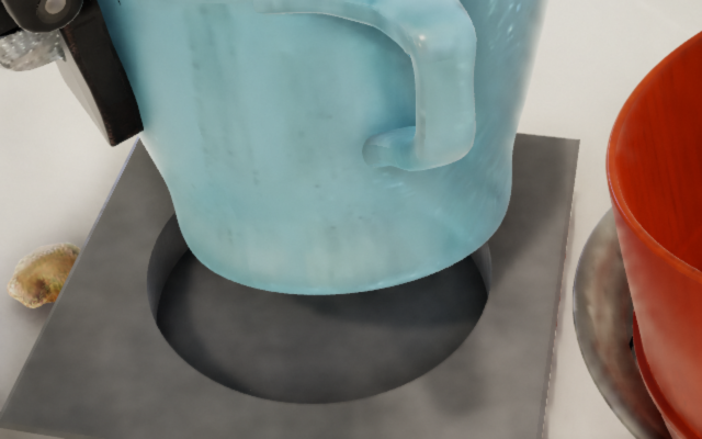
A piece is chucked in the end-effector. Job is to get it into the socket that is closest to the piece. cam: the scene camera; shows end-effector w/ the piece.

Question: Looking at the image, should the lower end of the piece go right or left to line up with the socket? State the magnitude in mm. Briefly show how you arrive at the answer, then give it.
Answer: Lower end at (347, 217), socket at (318, 264)
Gap along the axis ≈ 9.1 mm
Pushed straight in, it lands at (348, 247)
Its miss has a component of 30.9 px right
Scale that way ≈ 4.66 px/mm
Offset = 30.9 / 4.66 = 6.6 mm
=> 6.6 mm left
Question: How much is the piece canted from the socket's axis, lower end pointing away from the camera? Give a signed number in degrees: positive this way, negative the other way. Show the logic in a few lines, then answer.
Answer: If it were straight, the piece would be seen about 45° from end-on
It's seen about 63° from end-on
Its top leans 63 - 45 = 18° farther from the camera, so its lower end points closer to the camera
=> -18
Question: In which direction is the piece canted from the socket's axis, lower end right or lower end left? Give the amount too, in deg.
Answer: 3° right
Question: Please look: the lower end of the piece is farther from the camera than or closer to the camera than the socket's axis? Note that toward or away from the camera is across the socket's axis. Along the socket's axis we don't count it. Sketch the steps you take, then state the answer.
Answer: Lower end at (347, 217), socket at (318, 264)
Gap along the axis ≈ 9.1 mm
Pushed straight in, it lands at (348, 247)
Its miss has a component of 15.2 px farther from the camera
Scale that way ≈ 3.39 px/mm
Offset = 15.2 / 3.39 = 4.5 mm
=> farther
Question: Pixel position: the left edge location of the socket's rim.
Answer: (146, 276)
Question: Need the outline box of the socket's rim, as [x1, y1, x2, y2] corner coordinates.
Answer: [147, 149, 490, 403]
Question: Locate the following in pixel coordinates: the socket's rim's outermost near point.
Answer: (326, 404)
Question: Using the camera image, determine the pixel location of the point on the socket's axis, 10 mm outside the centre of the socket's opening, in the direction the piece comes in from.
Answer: (316, 231)
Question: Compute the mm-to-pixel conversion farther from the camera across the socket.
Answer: 3.4
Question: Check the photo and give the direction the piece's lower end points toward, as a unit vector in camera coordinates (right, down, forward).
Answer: [0.11, 0.88, 0.46]
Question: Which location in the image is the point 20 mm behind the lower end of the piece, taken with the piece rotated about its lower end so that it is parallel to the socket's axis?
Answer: (343, 146)
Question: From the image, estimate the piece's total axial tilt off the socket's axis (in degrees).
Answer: 18
